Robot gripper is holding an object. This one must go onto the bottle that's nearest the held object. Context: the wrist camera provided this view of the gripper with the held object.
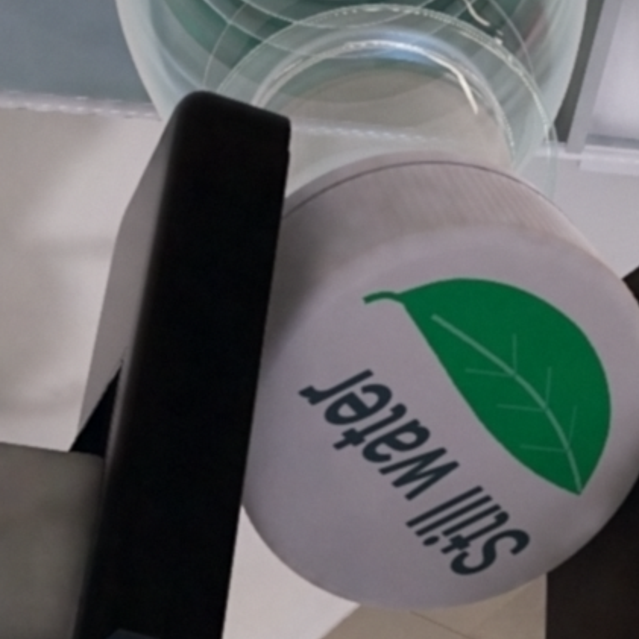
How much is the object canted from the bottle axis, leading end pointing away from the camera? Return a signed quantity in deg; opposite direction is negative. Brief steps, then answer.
Leading end at [405, 342]
10 mm back along its center line: [437, 401]
If it were straight, that would be at [416, 426]
The difference has a component of 18.7 px nearer to the camera
At about 9.81 px/mm, that's 18.7 / 9.81 = 1.9 mm
Its tail end leans asin(1.9 / 10) = 11° that way, so its leading end points further from the camera
Final answer: 11
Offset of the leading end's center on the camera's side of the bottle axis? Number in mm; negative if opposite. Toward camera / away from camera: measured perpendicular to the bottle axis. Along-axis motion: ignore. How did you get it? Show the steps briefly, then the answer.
Leading end at [405, 342], bottle at [389, 278]
Gap along the axis ≈ 6.8 mm
Pushed straight on, it lands at [399, 293]
Its miss has a component of 15.9 px further from the camera
Scale that way ≈ 9.37 px/mm
Offset = 15.9 / 9.37 = 1.7 mm
Final answer: -1.7
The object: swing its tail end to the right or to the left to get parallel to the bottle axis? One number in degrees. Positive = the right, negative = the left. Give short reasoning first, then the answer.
Leading end at [405, 342]
10 mm back along its center line: [437, 401]
If it were straight, that would be at [416, 426]
The difference has a component of 24.0 px to the right
At about 13.36 px/mm, that's 24.0 / 13.36 = 1.8 mm
Its tail end leans asin(1.8 / 10) = 10° that way, so its leading end points to the left
Final answer: -10
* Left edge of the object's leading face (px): [206, 385]
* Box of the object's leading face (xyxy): [204, 150, 594, 510]
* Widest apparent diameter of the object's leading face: 402 px
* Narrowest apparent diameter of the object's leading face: 347 px
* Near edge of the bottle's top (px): [372, 147]
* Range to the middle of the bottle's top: 10.1 cm
